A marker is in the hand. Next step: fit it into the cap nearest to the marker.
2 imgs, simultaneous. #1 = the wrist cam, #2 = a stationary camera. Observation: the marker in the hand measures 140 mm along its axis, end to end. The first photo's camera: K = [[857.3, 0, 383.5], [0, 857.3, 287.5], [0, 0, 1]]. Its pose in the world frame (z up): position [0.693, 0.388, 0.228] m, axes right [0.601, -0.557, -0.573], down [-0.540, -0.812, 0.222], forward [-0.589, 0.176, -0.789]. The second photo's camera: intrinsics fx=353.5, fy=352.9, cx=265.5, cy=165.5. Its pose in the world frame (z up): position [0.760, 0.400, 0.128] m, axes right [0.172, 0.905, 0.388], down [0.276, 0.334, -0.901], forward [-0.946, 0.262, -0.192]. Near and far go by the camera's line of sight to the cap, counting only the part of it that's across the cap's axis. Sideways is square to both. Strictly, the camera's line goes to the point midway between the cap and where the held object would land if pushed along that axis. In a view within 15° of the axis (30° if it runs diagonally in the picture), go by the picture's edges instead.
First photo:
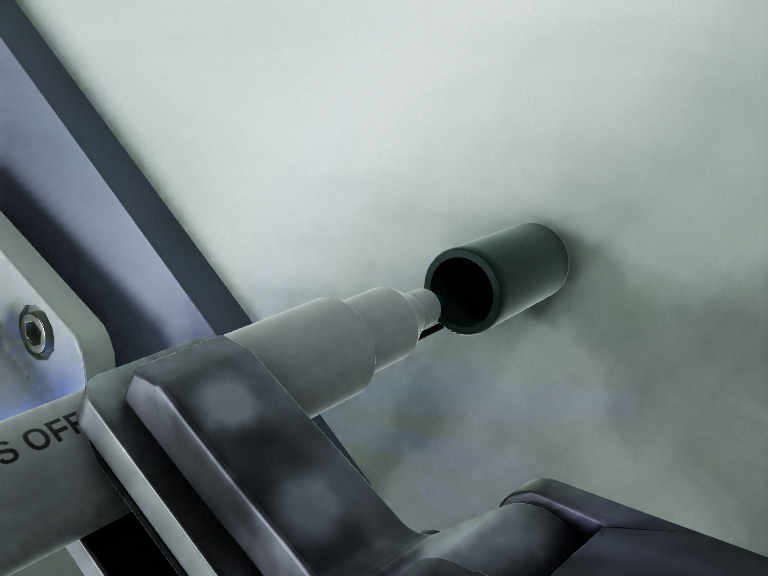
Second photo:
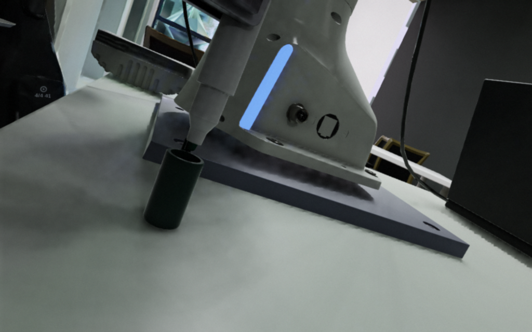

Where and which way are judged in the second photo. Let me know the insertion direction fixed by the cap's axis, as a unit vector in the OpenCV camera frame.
[-0.39, 0.90, 0.19]
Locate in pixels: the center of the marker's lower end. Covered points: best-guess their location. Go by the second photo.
(190,150)
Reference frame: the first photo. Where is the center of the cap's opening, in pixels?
(461,292)
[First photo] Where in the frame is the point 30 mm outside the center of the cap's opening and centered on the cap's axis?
(370,333)
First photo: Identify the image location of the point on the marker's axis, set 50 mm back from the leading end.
(247,386)
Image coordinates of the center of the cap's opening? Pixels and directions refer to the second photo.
(185,156)
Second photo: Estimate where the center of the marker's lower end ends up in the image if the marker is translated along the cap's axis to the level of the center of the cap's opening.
(188,154)
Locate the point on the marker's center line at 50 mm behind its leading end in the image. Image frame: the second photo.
(232,45)
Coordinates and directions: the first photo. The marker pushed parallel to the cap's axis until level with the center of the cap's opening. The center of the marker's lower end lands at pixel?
(444,297)
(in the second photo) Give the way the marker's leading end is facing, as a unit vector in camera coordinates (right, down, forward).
[-0.39, 0.91, 0.12]
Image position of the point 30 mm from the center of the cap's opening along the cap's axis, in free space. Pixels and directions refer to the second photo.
(210,92)
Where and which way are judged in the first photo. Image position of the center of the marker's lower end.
(438,300)
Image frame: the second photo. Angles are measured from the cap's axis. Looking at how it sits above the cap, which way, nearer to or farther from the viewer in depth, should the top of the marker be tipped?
Toward the viewer
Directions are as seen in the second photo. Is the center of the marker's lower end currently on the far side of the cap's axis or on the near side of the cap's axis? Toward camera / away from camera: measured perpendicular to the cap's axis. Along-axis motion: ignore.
far side
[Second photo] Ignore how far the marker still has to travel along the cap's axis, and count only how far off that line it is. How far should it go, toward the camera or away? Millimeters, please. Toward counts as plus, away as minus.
+4.0 mm
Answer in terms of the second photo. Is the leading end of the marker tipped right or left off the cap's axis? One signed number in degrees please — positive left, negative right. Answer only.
1
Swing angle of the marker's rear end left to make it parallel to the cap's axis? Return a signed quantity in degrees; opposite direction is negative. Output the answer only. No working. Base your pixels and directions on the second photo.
1
